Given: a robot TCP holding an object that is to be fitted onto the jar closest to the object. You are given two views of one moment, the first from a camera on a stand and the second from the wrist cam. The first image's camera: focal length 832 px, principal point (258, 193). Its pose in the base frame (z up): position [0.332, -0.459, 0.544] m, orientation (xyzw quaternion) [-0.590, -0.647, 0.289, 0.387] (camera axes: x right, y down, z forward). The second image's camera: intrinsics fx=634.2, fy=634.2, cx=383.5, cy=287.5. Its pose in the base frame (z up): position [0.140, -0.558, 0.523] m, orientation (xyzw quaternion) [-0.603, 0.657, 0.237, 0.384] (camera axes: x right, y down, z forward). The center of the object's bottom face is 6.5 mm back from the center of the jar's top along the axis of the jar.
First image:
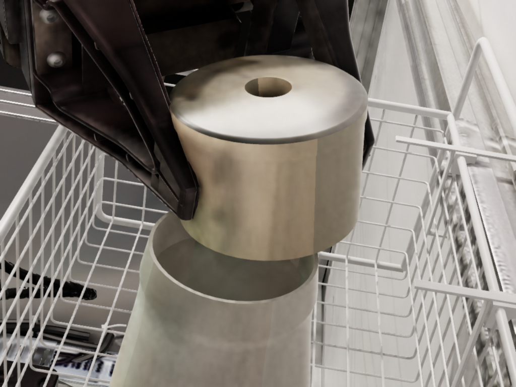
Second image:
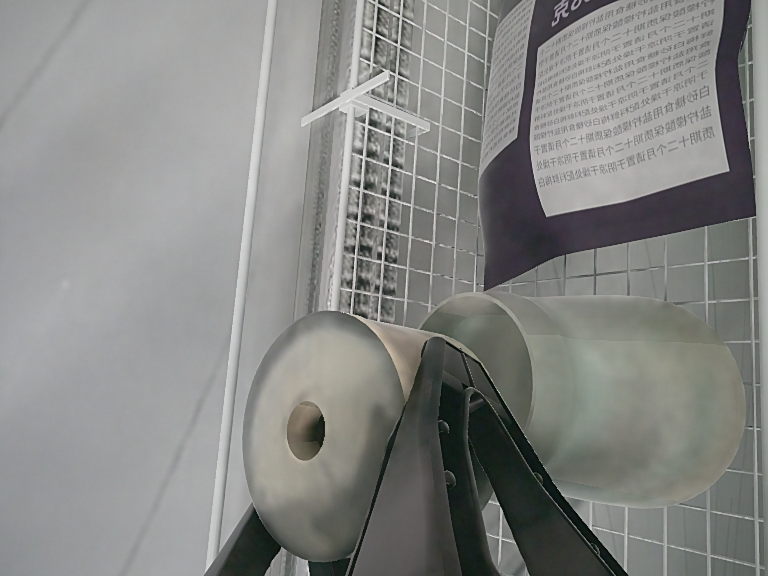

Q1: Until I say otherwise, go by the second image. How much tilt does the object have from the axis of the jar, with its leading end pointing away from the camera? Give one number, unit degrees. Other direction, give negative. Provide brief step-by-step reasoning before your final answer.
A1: If it were straight, the object would be seen about 49° from end-on
It's seen about 39° from end-on
Its back end leans 49 - 39 = 10° nearer to the camera, so its leading end points further from the camera
Answer: 10
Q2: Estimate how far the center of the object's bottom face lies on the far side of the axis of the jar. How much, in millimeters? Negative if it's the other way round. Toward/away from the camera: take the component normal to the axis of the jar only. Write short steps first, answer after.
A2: The second image: leading end at (417, 432), jar at (460, 384)
The first image: leading end at (268, 206), jar at (234, 246)
Let g be the gap along the axis, d the offset away from the second image's camera, and s the offset downward in the second image
s ≈ 12.3 mm
In the second image it looks 9.5 mm out along the axis: 0.72 g + 0.7 d - 0.04 s = 9.5
In the first image it looks 7.3 mm across the axis (right is positive): 1.0 d - 0.03 s = 7.3
Solving: g = 6.4 mm, d = 7.7 mm
Answer: 7.7
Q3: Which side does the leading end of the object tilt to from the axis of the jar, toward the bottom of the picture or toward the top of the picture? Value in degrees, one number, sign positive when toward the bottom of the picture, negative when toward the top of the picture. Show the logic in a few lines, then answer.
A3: Leading end at (417, 432)
30 mm back along its center line: (327, 431)
If it were straight, that would be at (313, 430)
The difference has a component of 1.0 px toward the top of the picture
At about 4.77 px/mm, that's 1.0 / 4.77 = 0.2 mm
Its back end leans asin(0.2 / 30) = 0° that way
Answer: 0
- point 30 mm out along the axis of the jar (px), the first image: (252, 150)
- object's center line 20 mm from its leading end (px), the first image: (268, 143)
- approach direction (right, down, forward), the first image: [-0.16, 0.83, 0.53]
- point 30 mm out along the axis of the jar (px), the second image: (361, 375)
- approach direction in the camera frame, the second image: [0.79, 0.15, 0.59]
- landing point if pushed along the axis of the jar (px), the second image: (437, 433)
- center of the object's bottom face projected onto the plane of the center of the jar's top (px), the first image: (265, 225)
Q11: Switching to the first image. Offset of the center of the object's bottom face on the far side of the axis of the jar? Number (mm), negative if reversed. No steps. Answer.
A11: 12.7
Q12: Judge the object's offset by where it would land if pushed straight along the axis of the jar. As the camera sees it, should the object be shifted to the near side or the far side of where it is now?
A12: the near side
